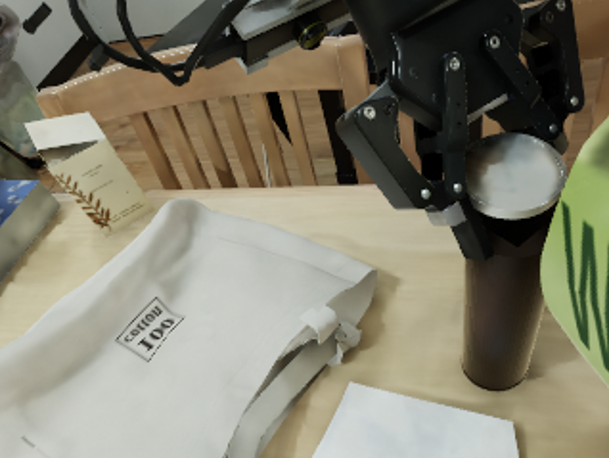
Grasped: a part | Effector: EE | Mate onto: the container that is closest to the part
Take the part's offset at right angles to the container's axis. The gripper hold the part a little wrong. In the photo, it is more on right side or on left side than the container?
Left side

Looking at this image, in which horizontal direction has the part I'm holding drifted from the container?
To the left.

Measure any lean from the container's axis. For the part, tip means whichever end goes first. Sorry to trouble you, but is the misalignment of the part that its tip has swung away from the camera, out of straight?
Yes

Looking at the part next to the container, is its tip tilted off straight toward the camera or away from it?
Its tip is tilted off away from the camera.

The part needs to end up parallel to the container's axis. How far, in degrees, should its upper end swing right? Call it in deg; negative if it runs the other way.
-6

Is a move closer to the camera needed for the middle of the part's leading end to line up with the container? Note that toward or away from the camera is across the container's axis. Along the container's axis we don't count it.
yes

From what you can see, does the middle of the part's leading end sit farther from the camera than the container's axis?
yes
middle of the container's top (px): (514, 221)
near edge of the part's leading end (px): (502, 219)
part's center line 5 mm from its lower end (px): (510, 172)
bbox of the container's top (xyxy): [465, 188, 566, 257]
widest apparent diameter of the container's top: 101 px
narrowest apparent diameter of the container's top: 68 px
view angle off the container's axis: 45 deg
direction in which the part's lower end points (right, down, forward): [0.12, 0.48, 0.87]
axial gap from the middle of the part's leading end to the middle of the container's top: 23 mm
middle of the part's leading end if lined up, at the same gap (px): (519, 189)
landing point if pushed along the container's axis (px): (504, 210)
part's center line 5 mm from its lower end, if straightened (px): (509, 171)
